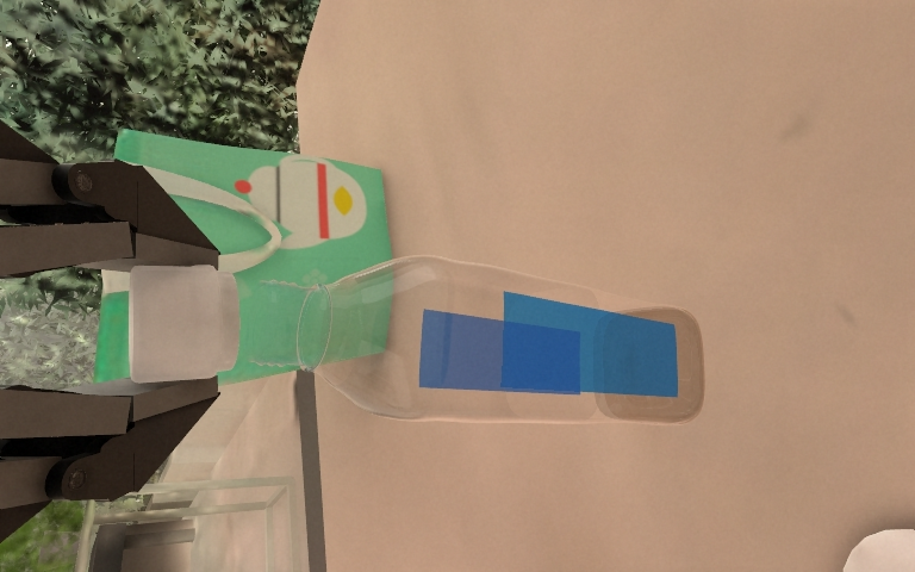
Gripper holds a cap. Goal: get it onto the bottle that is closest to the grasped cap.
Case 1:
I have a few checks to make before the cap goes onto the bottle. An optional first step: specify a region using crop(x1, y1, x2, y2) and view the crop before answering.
crop(70, 200, 320, 450)
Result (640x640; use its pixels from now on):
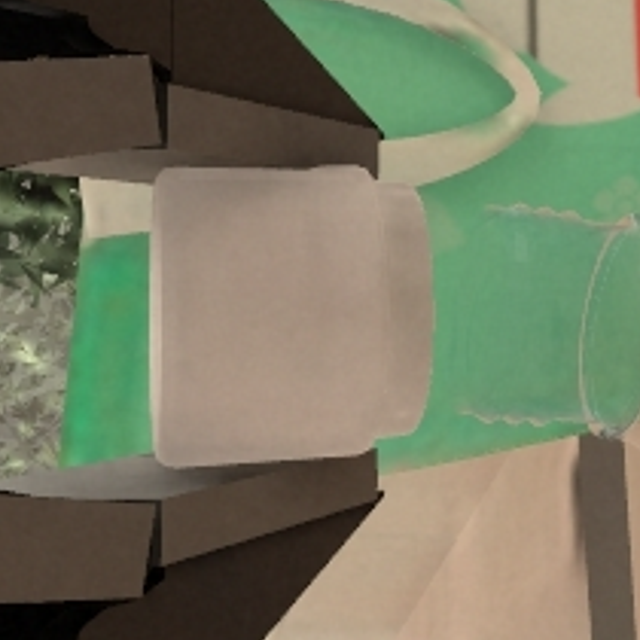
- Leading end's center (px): (407, 307)
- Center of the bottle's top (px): (491, 310)
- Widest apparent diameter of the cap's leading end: 253 px
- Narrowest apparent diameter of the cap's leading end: 51 px
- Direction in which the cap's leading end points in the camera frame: [0.82, 0.00, 0.57]
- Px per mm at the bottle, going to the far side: 2.0
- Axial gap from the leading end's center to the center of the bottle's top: 10 mm
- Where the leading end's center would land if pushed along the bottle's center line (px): (496, 317)
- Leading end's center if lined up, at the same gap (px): (404, 300)
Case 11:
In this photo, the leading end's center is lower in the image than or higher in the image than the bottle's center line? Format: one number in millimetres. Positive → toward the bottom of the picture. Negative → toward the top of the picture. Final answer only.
1
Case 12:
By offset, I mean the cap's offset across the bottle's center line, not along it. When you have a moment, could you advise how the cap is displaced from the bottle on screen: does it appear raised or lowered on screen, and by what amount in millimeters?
Lowered, 1 mm
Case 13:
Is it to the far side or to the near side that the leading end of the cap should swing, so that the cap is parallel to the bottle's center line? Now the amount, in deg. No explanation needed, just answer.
0 degrees
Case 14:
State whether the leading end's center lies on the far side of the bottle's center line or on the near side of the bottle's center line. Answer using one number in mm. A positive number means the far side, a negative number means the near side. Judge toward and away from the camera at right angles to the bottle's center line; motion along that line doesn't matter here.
-3
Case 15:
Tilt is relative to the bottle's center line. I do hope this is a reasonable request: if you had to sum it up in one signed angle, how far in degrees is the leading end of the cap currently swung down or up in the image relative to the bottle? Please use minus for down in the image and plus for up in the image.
+9°
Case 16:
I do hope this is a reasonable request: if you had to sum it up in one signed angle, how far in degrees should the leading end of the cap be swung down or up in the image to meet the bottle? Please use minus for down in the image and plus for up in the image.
-9°
